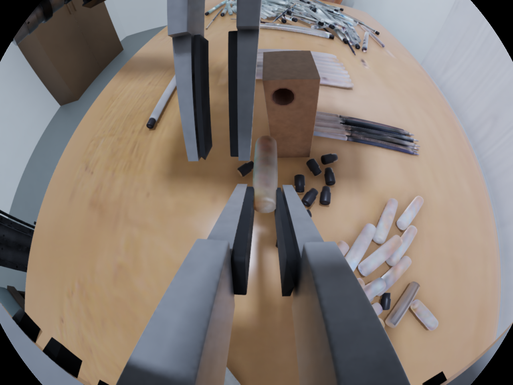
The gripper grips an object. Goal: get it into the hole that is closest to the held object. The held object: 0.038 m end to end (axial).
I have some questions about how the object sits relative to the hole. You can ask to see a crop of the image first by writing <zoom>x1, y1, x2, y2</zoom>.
<zoom>180, 80, 340, 240</zoom>
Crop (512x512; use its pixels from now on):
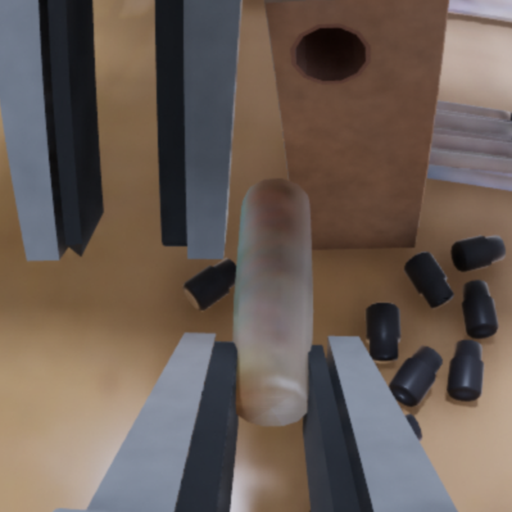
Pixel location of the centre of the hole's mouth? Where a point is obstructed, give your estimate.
(330, 55)
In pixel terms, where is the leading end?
(276, 199)
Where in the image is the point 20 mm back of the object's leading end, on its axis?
(274, 294)
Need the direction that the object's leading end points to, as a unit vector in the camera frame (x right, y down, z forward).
[0.05, -0.81, 0.58]
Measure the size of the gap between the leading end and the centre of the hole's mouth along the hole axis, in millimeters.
26.1 mm
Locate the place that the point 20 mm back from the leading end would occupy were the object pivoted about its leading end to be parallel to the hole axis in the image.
(274, 311)
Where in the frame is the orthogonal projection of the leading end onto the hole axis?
(338, 165)
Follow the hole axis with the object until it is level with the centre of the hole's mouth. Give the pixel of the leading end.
(277, 89)
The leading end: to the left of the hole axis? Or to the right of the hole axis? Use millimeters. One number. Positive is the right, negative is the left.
-9.5
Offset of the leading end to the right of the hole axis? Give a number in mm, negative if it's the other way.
-9.5
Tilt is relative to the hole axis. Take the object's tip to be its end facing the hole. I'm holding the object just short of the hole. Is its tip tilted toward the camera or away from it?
Away from the camera.
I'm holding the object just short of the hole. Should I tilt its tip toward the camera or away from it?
Toward the camera.
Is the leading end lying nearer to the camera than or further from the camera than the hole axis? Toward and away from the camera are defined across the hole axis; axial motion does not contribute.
further
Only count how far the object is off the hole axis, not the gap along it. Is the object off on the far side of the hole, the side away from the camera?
Yes
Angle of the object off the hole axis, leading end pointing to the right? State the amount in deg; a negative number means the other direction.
0
